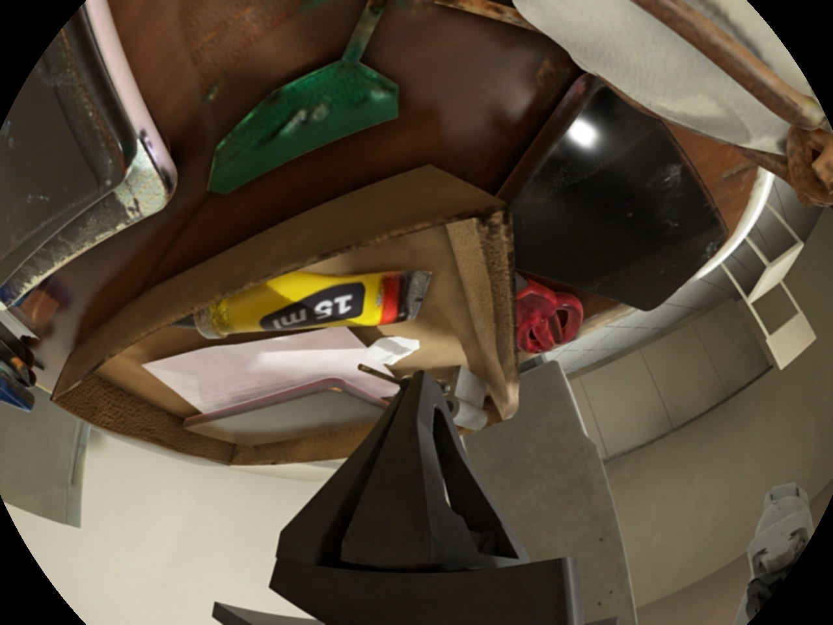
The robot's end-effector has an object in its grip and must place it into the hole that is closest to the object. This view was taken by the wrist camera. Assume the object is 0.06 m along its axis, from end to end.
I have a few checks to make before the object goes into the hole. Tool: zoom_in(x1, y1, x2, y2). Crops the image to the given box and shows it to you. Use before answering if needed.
zoom_in(430, 330, 530, 430)
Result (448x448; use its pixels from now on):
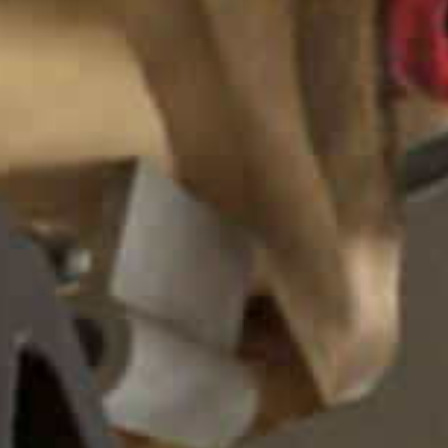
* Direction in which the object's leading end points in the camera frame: [0.49, 0.27, 0.83]
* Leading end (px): (61, 257)

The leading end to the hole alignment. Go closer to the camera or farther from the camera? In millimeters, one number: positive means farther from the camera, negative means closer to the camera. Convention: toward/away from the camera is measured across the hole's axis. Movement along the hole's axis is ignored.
7
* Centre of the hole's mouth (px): (76, 347)

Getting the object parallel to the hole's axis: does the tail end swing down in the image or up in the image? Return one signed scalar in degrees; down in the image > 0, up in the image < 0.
-8
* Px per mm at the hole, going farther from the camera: 7.4
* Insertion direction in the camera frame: [0.53, 0.43, 0.73]
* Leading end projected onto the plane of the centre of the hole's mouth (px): (154, 305)
